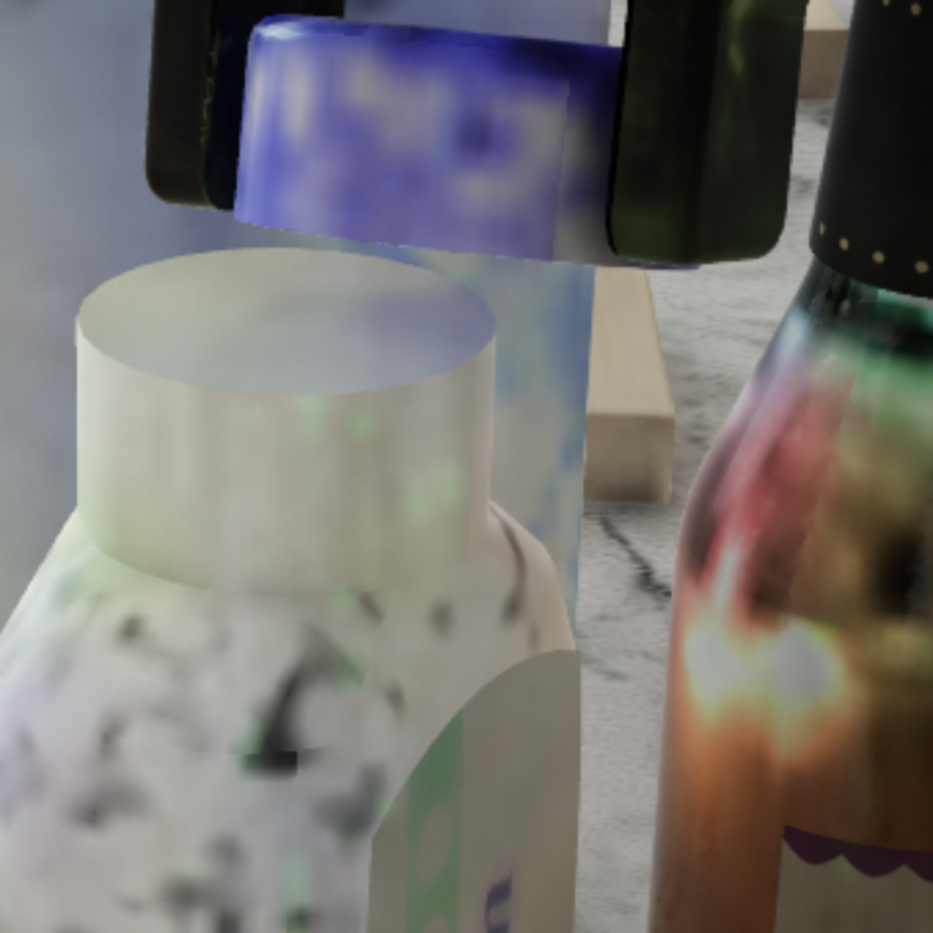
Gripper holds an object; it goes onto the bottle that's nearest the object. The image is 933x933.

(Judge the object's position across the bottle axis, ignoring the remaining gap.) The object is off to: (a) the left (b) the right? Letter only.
b

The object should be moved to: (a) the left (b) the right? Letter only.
a

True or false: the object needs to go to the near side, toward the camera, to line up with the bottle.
False

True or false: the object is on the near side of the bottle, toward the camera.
True

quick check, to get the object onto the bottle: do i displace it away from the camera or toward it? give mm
away from the camera, 5 mm

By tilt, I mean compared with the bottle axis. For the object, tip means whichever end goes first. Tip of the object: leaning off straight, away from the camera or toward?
Toward

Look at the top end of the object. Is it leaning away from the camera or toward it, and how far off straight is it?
Away from the camera, 18 degrees

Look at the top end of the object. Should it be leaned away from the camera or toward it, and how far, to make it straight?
Toward the camera, 18 degrees

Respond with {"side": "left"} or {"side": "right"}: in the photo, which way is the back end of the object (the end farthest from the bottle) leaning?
{"side": "right"}
